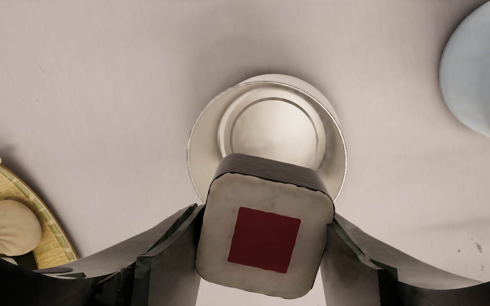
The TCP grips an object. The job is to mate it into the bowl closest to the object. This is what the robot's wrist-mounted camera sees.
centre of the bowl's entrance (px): [263, 162]
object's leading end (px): [262, 209]
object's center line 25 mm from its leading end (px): [262, 239]
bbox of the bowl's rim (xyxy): [188, 83, 344, 233]
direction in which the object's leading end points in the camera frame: [0.05, -0.26, 0.96]
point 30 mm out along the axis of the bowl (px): [257, 177]
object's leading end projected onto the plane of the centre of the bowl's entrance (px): [285, 140]
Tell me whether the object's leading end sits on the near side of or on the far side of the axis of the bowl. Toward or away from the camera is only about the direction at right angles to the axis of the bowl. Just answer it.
near side
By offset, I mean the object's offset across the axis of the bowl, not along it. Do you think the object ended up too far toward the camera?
Yes
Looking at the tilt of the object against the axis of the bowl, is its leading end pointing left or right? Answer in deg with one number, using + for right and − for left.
-7.1
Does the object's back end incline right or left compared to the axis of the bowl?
right
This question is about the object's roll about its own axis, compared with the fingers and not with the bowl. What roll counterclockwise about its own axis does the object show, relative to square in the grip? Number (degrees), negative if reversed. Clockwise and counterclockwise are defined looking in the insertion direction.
-12.7
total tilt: 8.0 degrees
